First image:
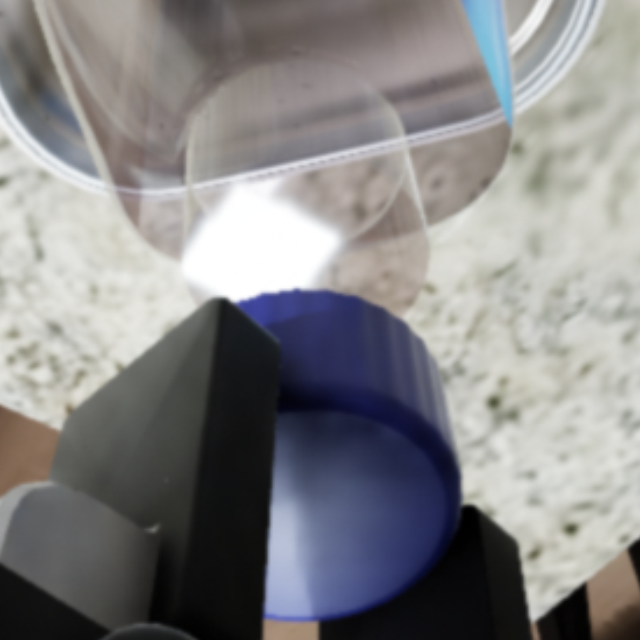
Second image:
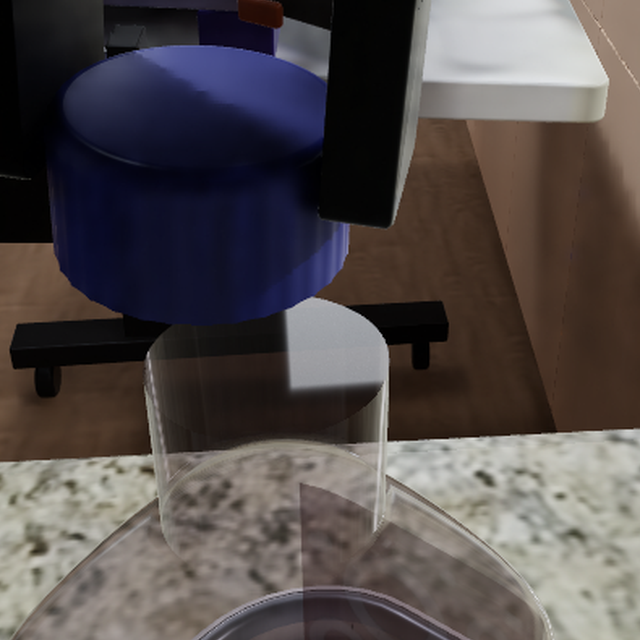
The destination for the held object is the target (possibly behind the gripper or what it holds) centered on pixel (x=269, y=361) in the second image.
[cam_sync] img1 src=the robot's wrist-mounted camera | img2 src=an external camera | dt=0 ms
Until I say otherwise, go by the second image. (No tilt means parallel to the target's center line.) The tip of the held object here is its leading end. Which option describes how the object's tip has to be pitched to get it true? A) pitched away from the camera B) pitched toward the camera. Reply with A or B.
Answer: B
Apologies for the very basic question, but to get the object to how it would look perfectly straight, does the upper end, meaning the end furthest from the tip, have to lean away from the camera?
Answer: Yes
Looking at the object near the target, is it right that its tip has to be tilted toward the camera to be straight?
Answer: Yes
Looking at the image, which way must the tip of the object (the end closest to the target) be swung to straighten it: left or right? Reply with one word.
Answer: right
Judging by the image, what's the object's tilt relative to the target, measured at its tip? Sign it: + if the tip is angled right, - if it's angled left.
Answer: -2°
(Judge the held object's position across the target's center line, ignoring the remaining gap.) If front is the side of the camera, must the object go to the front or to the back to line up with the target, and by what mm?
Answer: To the front, 12 mm.
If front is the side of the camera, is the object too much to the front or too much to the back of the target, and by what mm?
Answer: Too much to the back, 12 mm.
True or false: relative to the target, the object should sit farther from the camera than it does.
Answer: False
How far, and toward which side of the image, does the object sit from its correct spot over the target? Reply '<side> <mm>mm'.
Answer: left 6mm
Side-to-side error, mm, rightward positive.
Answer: -6 mm
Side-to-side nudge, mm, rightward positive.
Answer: 6 mm
